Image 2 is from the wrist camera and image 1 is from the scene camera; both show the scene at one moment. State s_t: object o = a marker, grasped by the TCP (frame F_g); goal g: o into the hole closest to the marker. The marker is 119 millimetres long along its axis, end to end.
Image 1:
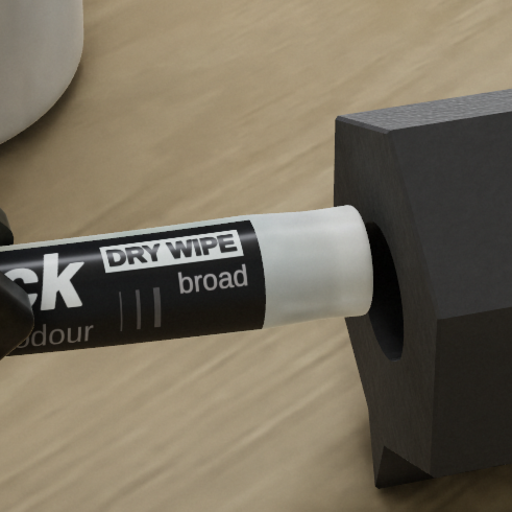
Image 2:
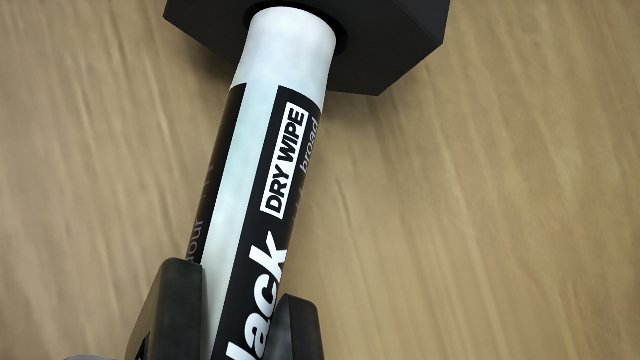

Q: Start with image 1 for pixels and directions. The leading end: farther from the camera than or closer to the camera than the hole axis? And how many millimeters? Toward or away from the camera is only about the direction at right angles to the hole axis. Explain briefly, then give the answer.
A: Image 1: leading end at x=357, y=261, hole at x=381, y=293
Image 2: leading end at x=293, y=31, hole at x=295, y=31
Let g be the gap along the axis, d the offset away from image 1's camera, and s the offset downward in image 1
s ≈ -5.8 mm
In image 1 it looks 2.9 mm out along the axis: 0.97 g + 0.25 d = 2.9
In image 2 it looks -0.4 mm across the axis (right is positive): -0.88 d + 0.47 s = -0.4
Solving: g = 3.7 mm, d = -2.6 mm
=> 2.6 mm closer
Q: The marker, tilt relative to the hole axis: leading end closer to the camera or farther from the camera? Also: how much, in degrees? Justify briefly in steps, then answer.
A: If it were straight, the marker would be seen about 76° from end-on
It's seen about 74° from end-on
Its back end leans 76 - 74 = 2° closer to the camera, so its leading end points farther from the camera
=> 2° farther
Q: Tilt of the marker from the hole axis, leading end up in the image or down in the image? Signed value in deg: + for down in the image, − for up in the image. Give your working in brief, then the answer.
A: Leading end at x=357, y=261
30 mm back along its center line: x=177, y=281
If it were straight, that would be at x=178, y=291
The difference has a component of 9.9 px up in the image
At about 6.27 px/mm, that's 9.9 / 6.27 = 1.6 mm
Its back end leans asin(1.6 / 30) = 3° that way, so its leading end points down in the image
=> 3
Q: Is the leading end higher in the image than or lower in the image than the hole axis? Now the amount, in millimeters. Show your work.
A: Leading end at x=357, y=261, hole at x=381, y=293
Gap along the axis ≈ 3.7 mm
Pushed straight in, it lands at x=379, y=257
Its miss has a component of 35.5 px up in the image
Scale that way ≈ 6.13 px/mm
Offset = 35.5 / 6.13 = 5.8 mm
=> 5.8 mm higher
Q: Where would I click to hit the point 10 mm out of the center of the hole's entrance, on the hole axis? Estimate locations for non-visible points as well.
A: x=322, y=303
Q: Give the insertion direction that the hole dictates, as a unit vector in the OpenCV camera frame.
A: [0.95, -0.16, 0.28]
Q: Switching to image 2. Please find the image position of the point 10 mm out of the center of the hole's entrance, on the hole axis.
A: x=285, y=71
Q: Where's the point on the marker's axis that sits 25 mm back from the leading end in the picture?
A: x=267, y=136
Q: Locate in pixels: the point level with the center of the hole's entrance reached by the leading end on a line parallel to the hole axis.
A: x=297, y=17
